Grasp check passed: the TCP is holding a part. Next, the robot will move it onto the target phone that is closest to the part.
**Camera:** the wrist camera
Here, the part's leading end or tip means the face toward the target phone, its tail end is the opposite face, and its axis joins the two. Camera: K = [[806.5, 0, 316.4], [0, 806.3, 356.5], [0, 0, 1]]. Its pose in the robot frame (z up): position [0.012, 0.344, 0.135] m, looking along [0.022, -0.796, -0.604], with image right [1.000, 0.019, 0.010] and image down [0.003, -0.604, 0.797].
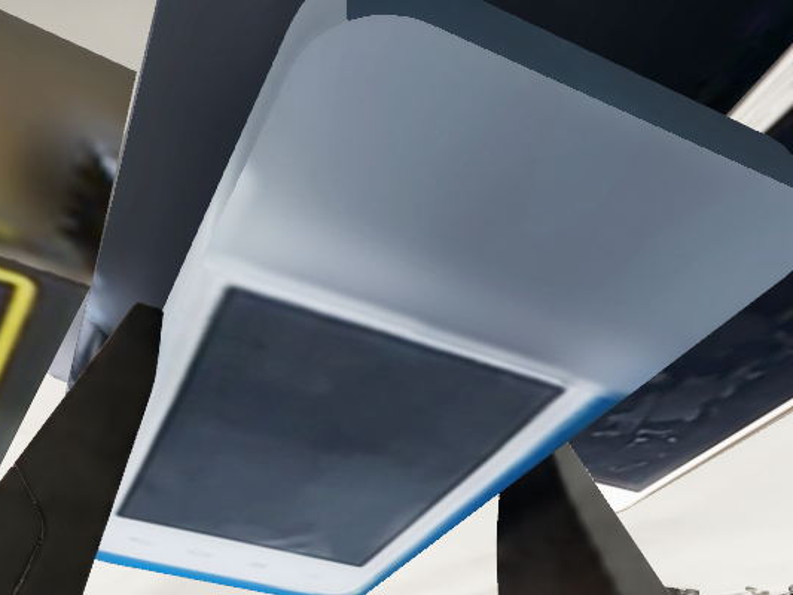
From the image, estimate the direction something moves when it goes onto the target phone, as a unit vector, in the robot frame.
[0.00, 0.00, -1.00]
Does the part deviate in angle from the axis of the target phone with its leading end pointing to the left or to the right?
Right
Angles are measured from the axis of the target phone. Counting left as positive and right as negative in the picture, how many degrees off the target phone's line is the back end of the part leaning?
2°
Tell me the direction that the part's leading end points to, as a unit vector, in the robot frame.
[0.04, -0.01, -1.00]
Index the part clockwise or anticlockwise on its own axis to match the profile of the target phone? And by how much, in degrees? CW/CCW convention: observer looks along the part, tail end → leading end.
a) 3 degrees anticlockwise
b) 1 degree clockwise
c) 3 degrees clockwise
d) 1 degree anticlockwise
a
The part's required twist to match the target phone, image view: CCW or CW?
CCW
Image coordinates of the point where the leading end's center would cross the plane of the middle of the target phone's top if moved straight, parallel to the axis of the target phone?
[341, 297]
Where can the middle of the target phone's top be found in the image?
[349, 258]
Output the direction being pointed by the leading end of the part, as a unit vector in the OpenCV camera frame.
[0.03, -0.79, 0.62]
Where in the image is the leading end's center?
[344, 382]
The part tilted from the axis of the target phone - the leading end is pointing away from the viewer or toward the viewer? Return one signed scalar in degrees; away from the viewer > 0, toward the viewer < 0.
1
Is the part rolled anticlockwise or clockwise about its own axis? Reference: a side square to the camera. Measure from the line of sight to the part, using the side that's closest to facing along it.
Clockwise
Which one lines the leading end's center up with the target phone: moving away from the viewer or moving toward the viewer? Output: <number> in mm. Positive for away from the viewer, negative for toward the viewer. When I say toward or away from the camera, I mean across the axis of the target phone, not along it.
-9.5
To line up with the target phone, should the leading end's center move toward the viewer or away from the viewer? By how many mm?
9.5 mm toward
